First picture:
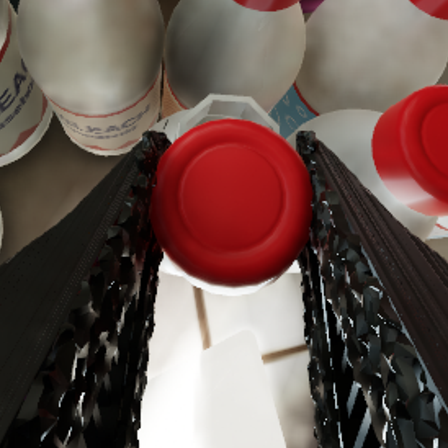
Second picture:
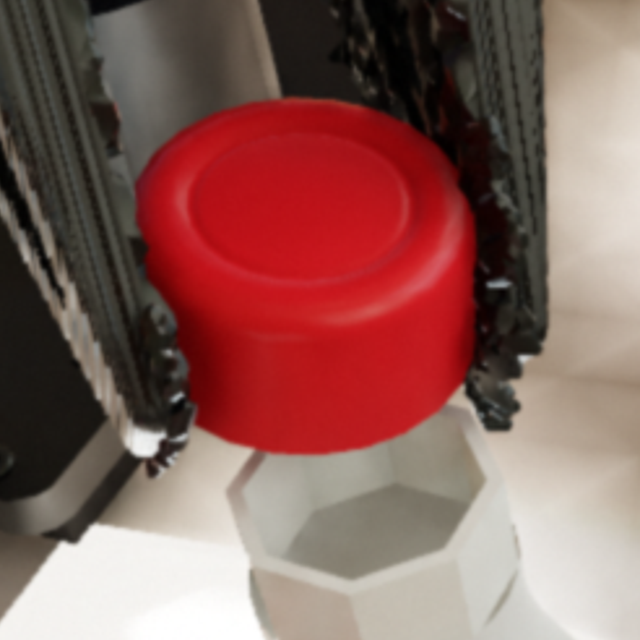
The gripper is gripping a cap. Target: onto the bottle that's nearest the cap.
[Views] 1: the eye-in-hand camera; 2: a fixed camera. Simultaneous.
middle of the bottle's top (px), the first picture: (229, 144)
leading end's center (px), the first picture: (230, 211)
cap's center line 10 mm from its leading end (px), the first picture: (231, 199)
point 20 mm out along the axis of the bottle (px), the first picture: (245, 117)
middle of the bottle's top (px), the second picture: (363, 485)
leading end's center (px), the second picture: (308, 330)
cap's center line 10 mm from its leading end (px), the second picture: (303, 242)
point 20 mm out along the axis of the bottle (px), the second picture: (318, 306)
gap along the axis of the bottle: 6 mm
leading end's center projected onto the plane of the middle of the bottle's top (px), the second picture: (320, 376)
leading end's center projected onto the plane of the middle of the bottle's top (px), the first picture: (226, 214)
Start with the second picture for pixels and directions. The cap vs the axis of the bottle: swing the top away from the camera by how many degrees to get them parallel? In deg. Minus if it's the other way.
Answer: +4
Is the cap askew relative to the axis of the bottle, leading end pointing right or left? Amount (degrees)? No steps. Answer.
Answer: left, 9°
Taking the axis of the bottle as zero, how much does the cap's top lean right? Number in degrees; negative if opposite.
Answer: +9
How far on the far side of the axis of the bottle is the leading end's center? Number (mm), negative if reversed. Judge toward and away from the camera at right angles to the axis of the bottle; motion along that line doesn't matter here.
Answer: +14
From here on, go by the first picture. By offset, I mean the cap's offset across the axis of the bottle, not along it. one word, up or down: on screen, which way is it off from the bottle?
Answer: down
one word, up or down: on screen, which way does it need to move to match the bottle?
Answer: up
